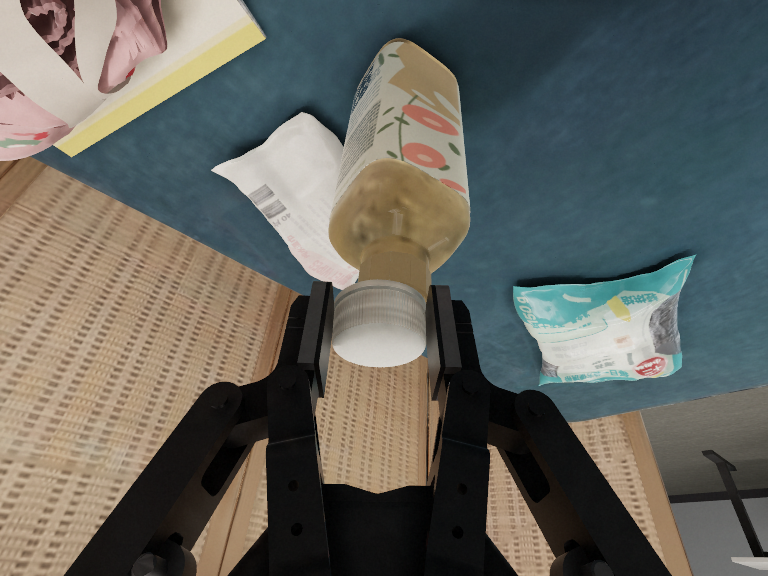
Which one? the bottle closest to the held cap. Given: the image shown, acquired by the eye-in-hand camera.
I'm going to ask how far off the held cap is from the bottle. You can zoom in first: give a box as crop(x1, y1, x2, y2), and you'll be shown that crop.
crop(310, 240, 480, 410)
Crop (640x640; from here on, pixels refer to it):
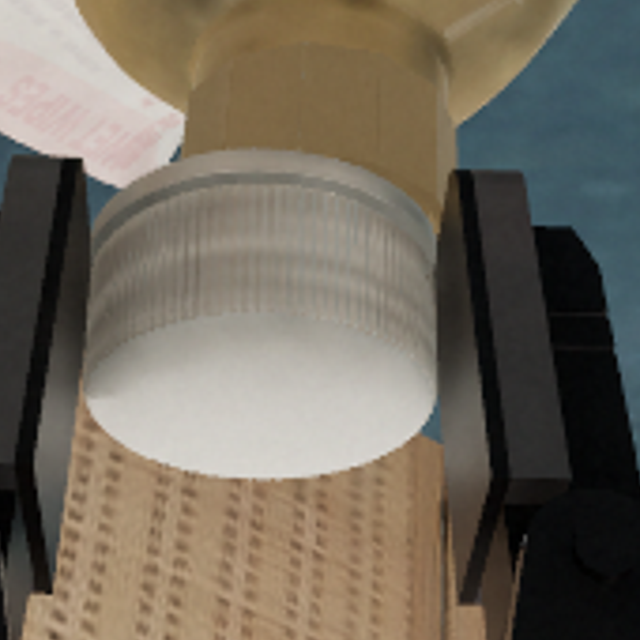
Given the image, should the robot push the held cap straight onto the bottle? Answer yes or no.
No. Swing the held cap's rear end 3 deg left, pivoting on its leading end. Shift the held cap 5 mm right and 2 mm to the far side. Then slide it straight on.
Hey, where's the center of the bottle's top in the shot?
[311, 241]
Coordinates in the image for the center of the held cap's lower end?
[262, 253]
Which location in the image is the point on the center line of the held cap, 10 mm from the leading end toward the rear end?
[261, 332]
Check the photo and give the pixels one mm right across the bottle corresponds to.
8.9
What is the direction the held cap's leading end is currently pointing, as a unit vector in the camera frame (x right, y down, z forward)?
[0.01, -0.80, 0.60]
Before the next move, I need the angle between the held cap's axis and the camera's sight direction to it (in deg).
56
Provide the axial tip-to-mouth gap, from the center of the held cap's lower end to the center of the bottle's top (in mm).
4
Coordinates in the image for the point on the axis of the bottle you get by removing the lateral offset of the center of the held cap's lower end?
[309, 268]
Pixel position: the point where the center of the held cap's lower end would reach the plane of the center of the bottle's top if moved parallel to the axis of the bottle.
[265, 226]
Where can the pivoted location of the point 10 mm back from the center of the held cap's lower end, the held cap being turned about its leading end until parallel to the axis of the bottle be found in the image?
[256, 332]
